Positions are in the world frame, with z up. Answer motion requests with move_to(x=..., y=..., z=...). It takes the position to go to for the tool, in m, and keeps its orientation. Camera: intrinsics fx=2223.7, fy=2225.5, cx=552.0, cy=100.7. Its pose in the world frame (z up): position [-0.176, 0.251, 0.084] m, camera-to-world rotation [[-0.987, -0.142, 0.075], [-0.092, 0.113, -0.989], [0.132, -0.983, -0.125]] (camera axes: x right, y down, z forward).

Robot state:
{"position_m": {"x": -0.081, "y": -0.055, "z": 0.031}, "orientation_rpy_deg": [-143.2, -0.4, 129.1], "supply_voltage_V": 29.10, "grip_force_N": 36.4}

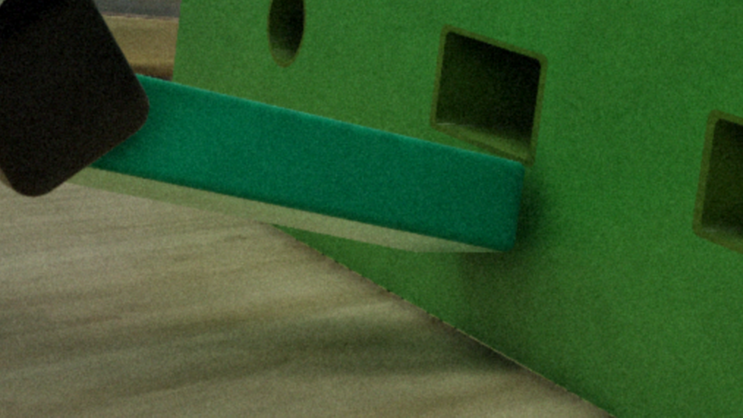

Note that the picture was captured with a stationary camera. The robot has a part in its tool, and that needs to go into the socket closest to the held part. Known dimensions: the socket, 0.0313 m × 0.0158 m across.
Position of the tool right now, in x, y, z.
{"x": -0.081, "y": -0.055, "z": 0.031}
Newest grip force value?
36.4 N
